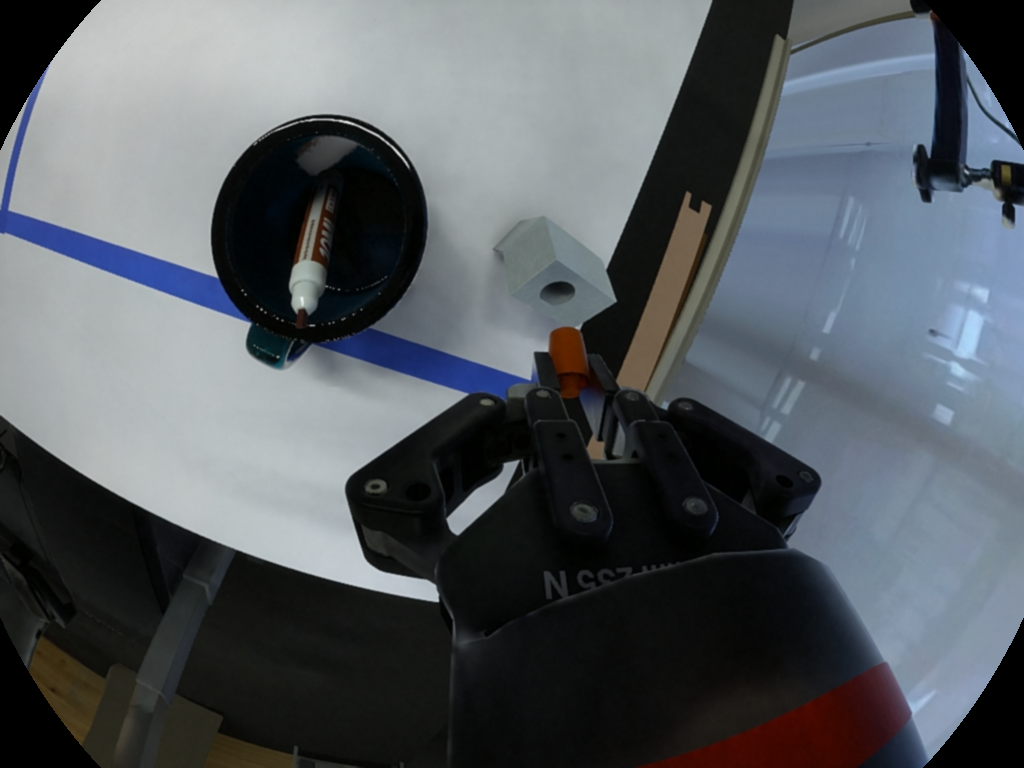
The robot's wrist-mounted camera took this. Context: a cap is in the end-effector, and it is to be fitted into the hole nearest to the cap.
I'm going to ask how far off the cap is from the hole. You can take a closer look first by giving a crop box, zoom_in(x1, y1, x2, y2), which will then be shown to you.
zoom_in(400, 180, 630, 410)
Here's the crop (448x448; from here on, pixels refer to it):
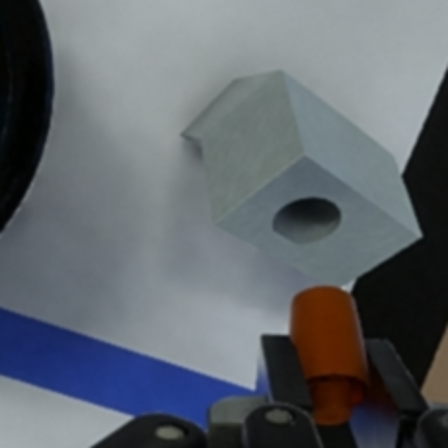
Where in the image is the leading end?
[322, 303]
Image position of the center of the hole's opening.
[306, 221]
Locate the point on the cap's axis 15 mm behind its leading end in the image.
[327, 361]
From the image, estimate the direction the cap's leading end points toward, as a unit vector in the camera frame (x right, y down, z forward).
[0.00, -0.89, 0.45]
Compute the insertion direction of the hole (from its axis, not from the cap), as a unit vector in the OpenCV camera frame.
[-0.11, -0.88, 0.47]
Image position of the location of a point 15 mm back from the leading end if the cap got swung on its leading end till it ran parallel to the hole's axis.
[334, 359]
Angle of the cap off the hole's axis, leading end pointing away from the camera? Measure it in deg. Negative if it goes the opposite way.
0
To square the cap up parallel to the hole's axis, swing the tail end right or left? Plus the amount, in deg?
6° right
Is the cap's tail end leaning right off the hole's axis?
no
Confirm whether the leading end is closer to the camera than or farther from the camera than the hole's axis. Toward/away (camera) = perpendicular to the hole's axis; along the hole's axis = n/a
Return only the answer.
closer
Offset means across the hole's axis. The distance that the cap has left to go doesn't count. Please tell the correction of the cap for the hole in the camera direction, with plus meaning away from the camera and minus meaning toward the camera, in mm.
+9.8 mm
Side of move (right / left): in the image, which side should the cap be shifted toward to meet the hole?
Right
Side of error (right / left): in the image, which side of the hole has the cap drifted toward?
Left
